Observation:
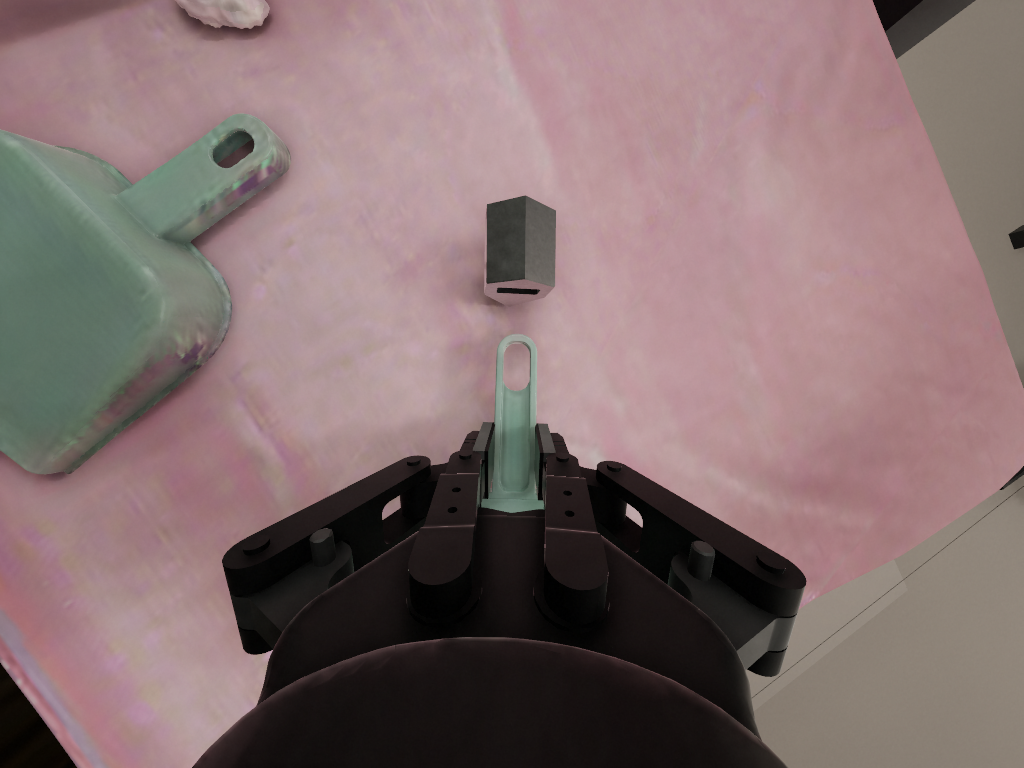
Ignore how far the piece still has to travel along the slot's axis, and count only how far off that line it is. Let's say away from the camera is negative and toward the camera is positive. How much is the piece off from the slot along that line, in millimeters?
+3.4 mm
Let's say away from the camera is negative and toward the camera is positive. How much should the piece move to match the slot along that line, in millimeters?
-3.4 mm
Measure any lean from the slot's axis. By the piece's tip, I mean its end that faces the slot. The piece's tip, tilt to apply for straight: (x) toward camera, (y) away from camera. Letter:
x
